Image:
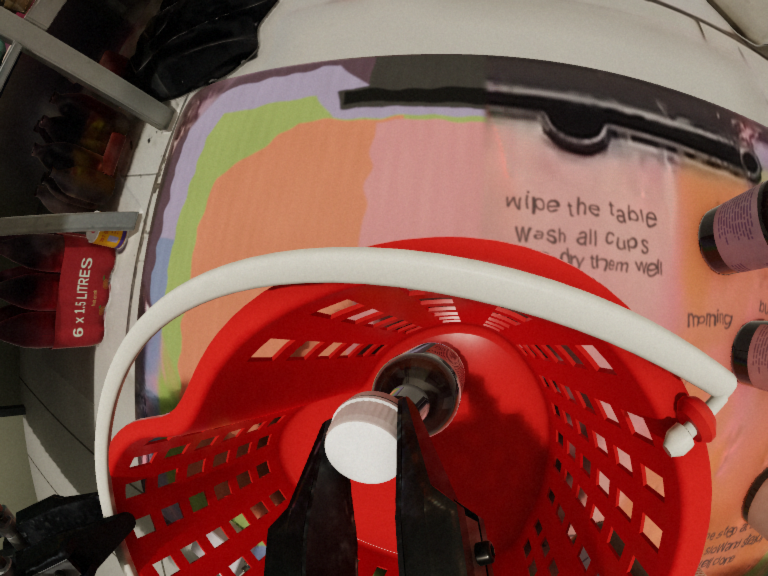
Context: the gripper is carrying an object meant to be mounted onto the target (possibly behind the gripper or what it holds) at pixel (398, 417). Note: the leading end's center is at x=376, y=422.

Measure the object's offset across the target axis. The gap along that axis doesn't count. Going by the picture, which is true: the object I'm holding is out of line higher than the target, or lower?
higher
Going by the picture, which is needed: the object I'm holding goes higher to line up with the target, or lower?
lower
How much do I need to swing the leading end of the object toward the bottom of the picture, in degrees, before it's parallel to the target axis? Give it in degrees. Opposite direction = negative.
15
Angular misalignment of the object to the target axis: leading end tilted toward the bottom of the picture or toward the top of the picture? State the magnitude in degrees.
15° up
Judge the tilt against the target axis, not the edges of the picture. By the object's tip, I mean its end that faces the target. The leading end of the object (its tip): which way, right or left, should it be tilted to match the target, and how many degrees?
Right, 3°
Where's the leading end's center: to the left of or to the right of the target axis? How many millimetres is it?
2.9 mm left
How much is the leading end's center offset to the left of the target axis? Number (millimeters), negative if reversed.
2.9
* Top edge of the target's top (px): x=398, y=395
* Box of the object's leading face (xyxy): [341, 389, 414, 451]
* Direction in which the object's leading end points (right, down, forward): [0.20, -0.19, 0.96]
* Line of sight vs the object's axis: 36°
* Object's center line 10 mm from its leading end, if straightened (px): x=365, y=433
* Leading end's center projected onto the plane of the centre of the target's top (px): x=389, y=409
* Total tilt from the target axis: 16°
